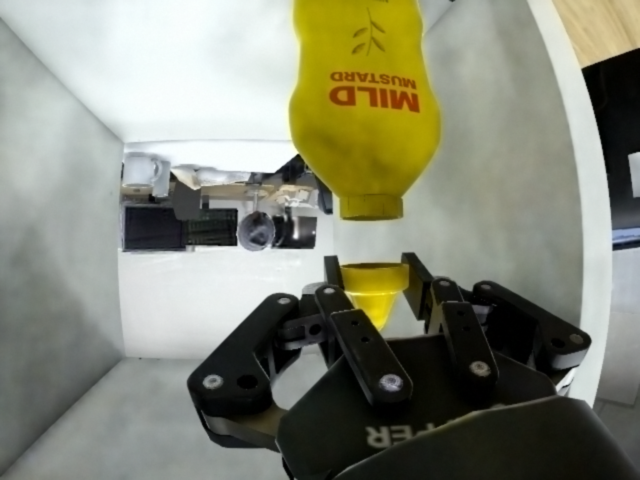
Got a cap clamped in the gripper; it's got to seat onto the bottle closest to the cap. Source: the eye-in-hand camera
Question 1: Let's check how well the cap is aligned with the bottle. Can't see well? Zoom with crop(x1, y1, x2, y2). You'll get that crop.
crop(280, 170, 460, 350)
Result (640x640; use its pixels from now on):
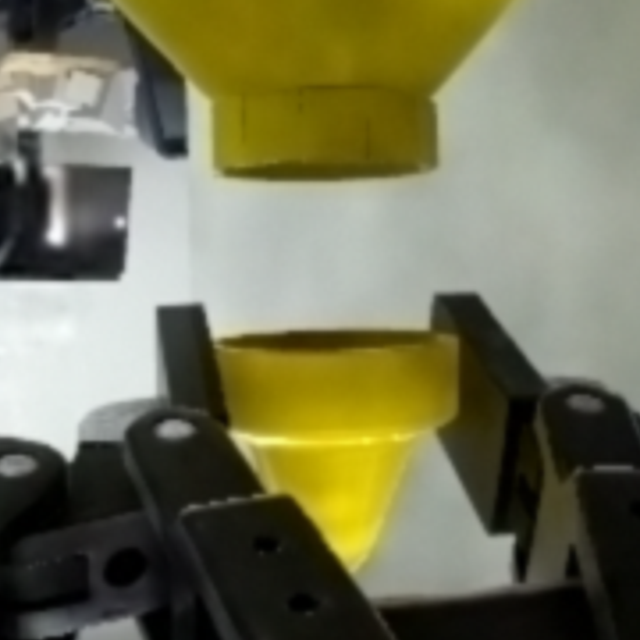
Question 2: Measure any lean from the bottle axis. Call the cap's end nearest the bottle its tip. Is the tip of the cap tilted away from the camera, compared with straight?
No
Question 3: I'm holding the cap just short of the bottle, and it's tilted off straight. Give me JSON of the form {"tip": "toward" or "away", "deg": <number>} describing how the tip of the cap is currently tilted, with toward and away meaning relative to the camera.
{"tip": "toward", "deg": 2}
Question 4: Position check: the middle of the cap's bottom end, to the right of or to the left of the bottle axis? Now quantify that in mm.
0.1 mm right
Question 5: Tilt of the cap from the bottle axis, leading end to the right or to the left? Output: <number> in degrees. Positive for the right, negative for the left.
0
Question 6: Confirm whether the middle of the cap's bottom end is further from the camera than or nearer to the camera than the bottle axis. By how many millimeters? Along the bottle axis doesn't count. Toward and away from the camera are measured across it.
Unclear from this view: probably between 2.0 mm nearer and 19.0 mm further. I'd look again from closer, or from another side.
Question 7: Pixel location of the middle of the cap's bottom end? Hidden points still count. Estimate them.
(328, 339)
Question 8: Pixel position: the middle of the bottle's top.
(324, 172)
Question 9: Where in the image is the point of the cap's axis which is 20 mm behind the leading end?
(330, 472)
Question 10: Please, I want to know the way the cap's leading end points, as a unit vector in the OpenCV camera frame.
[-0.03, -1.00, 0.00]
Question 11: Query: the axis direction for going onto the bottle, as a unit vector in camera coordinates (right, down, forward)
[-0.02, -1.00, 0.03]
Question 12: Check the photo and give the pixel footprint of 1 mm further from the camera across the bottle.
0.7
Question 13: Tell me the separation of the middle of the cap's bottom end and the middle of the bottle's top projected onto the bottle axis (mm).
24.0
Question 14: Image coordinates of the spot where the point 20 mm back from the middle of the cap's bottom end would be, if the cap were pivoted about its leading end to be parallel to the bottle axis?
(329, 473)
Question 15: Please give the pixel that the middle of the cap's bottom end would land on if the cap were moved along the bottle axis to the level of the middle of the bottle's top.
(325, 176)
